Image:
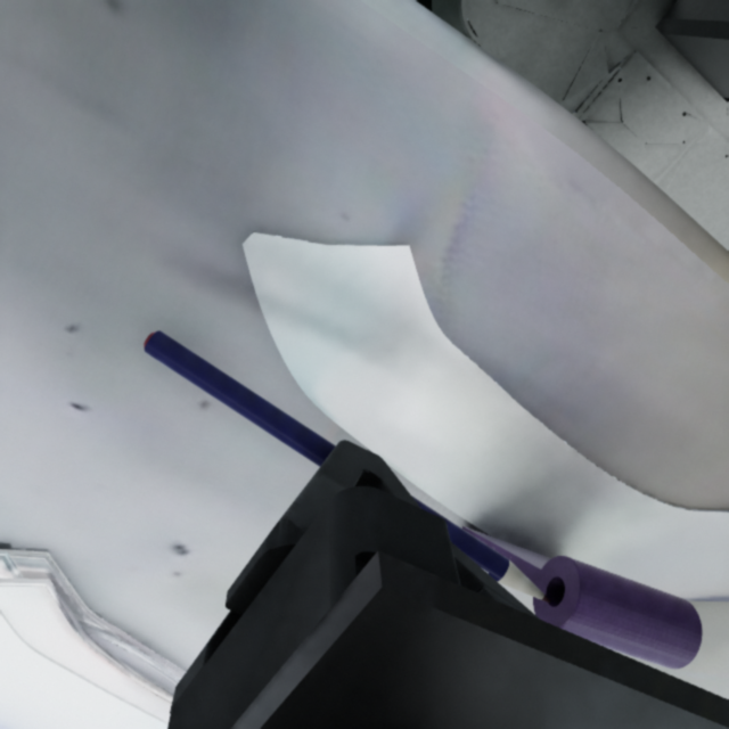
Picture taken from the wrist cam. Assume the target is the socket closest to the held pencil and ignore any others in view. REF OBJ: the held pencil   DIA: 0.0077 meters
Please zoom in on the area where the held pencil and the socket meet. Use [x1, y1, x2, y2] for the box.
[460, 520, 600, 660]
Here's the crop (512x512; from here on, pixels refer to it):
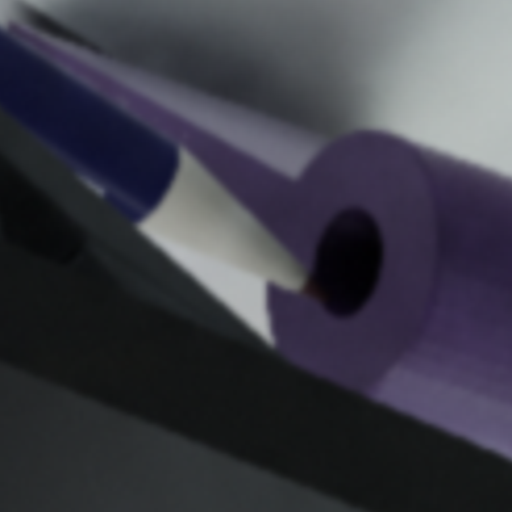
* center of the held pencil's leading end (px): [329, 300]
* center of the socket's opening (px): [347, 261]
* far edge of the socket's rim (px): [315, 251]
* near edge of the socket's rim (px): [380, 272]
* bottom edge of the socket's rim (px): [334, 316]
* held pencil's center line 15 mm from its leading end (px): [178, 200]

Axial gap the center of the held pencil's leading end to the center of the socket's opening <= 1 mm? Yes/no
yes
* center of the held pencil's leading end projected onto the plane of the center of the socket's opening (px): [334, 301]
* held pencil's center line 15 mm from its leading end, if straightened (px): [175, 248]

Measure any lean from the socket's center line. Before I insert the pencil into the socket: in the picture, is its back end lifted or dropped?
Lifted

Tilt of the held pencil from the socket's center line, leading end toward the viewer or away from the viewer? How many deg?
toward, 9°

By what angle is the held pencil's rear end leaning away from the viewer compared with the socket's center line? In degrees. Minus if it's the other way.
9
